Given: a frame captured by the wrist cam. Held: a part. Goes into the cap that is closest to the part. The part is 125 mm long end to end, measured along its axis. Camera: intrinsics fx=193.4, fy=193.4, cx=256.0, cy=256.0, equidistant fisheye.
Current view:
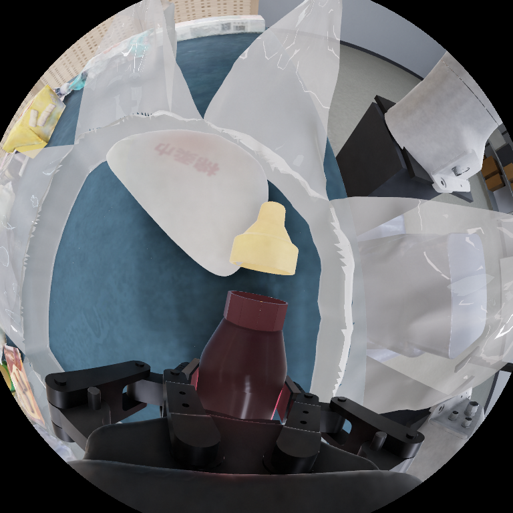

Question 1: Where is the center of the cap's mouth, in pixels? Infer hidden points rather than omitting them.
(261, 268)

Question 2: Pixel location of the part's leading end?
(258, 297)

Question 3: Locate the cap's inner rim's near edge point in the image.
(262, 265)

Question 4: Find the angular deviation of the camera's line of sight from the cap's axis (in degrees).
84.3°

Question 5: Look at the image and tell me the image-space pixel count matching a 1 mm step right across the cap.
1.5

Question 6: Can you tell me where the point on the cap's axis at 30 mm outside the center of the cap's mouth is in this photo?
(252, 314)

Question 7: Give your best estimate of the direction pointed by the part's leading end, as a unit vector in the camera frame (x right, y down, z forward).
[0.21, -0.97, 0.10]

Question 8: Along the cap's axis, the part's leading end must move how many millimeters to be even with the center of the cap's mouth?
18.0 mm

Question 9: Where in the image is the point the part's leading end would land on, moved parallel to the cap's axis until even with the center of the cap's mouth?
(264, 268)

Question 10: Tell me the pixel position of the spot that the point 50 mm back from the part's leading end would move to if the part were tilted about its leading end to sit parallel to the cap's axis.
(243, 372)

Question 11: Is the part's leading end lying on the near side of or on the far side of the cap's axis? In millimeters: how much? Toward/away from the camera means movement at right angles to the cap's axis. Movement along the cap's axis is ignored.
Can't tell exactly from this view: probably between 26.0 mm to the near side and 1.0 mm to the far side. I'd look again from closer, or from another side.

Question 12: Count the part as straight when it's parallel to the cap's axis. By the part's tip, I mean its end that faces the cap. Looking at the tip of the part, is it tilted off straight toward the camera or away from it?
Toward
